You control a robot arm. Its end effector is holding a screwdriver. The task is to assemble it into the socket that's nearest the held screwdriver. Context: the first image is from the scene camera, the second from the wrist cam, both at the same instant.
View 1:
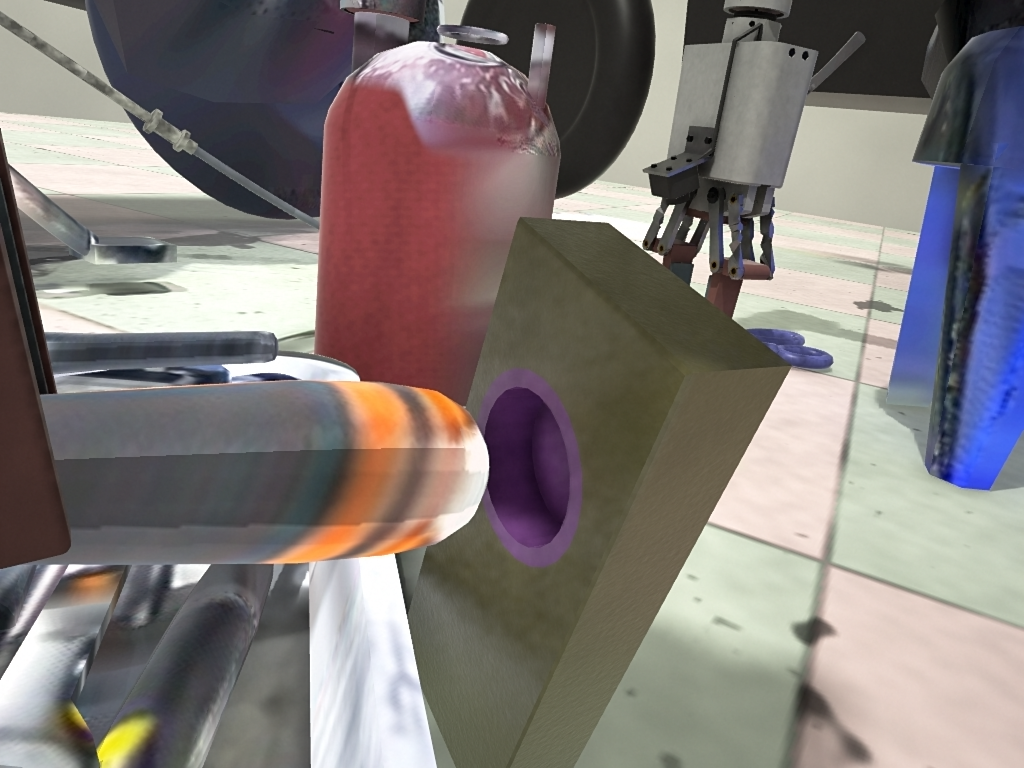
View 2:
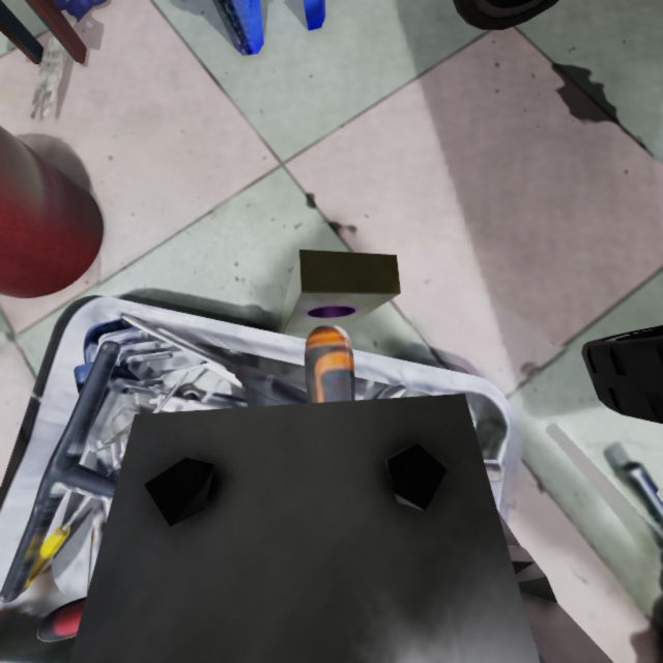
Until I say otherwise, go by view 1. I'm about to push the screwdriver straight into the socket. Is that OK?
Not yet. Swing the screwdriver's tail end 5° down in the image and 3° away from the camera, pivoting on its leading end. Shift the screwdriver 1.5 mm down in the image and 2.7 mm towards the camera. Then slide it straight in.
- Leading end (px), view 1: (473, 464)
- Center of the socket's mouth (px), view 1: (522, 467)
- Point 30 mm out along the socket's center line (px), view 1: (360, 489)
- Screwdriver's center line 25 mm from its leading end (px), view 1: (335, 469)
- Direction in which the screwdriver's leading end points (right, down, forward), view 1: [0.83, 0.03, 0.55]
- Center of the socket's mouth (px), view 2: (331, 312)
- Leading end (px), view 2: (327, 326)
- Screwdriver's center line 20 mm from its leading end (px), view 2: (329, 360)
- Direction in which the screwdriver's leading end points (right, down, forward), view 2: [-0.06, -0.96, 0.26]
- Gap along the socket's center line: 8.3 mm
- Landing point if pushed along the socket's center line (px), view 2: (326, 312)
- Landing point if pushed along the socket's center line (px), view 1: (513, 459)
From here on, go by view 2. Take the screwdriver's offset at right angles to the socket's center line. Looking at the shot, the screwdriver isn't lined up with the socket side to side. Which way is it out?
Left
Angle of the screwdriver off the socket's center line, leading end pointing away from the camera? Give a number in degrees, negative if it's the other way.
6
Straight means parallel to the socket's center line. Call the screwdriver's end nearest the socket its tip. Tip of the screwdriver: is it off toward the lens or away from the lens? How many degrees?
Away from the lens, 6°
